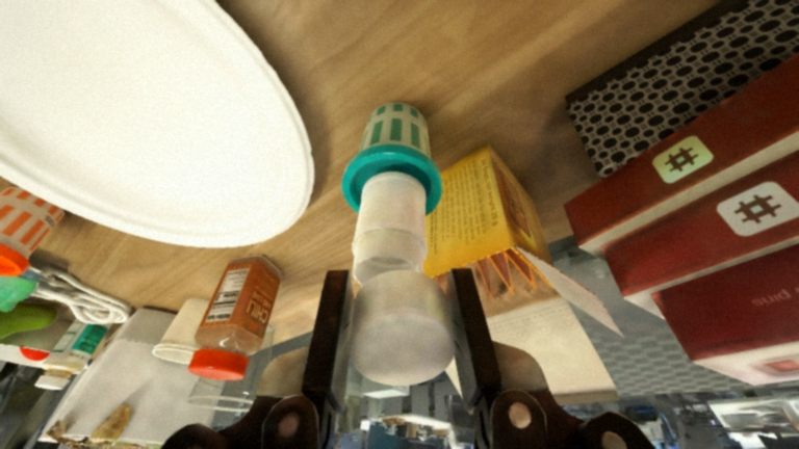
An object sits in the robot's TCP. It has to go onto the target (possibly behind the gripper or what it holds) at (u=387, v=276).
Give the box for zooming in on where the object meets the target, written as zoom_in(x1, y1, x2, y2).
zoom_in(310, 160, 540, 390)
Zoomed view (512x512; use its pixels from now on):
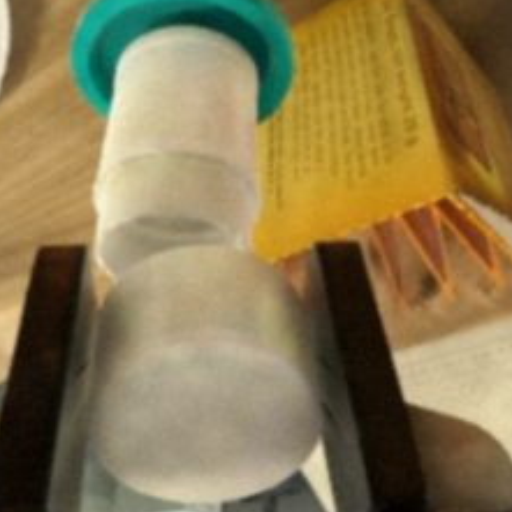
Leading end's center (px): (202, 326)
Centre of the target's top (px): (172, 258)
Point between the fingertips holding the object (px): (200, 270)
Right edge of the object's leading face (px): (304, 327)
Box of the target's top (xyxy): [93, 214, 252, 295]
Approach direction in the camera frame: [0.03, -0.77, 0.64]
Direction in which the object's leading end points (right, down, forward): [-0.02, -0.50, 0.87]
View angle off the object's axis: 45°
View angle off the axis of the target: 60°
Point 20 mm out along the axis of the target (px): (165, 363)
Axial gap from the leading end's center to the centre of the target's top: 17.5 mm
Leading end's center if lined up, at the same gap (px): (166, 348)
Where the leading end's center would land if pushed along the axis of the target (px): (205, 232)
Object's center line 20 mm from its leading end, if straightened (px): (197, 460)

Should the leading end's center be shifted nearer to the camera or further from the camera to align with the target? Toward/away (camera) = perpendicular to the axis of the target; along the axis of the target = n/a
Further

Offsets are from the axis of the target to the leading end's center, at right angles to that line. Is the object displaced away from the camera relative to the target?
No

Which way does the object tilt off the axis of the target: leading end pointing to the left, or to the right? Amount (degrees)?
Left, 3°

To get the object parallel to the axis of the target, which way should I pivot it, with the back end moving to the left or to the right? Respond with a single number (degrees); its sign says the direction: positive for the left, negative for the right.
3

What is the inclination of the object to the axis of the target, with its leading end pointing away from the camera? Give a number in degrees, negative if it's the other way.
21
